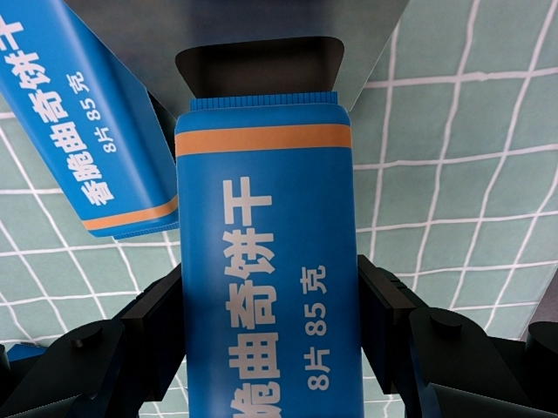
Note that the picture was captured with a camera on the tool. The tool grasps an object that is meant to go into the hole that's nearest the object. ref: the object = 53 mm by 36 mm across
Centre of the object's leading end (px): (263, 95)
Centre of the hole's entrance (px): (263, 81)
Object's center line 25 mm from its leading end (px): (266, 168)
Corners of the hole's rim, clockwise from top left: (164, 49), (351, 32), (328, 102), (206, 113)
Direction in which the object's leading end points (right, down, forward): [-0.05, -1.00, -0.01]
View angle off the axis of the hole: 56°
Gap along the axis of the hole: 7.8 mm

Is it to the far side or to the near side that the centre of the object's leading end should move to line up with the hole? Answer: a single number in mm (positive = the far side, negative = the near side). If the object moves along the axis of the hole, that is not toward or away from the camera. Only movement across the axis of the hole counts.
3.7

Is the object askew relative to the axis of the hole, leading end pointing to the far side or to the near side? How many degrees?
Near side, 6°

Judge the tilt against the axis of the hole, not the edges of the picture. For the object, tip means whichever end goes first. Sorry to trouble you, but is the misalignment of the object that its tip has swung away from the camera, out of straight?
No

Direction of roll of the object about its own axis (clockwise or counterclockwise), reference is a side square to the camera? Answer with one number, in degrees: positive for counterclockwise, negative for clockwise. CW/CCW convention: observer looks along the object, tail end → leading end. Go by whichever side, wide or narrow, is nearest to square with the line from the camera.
3
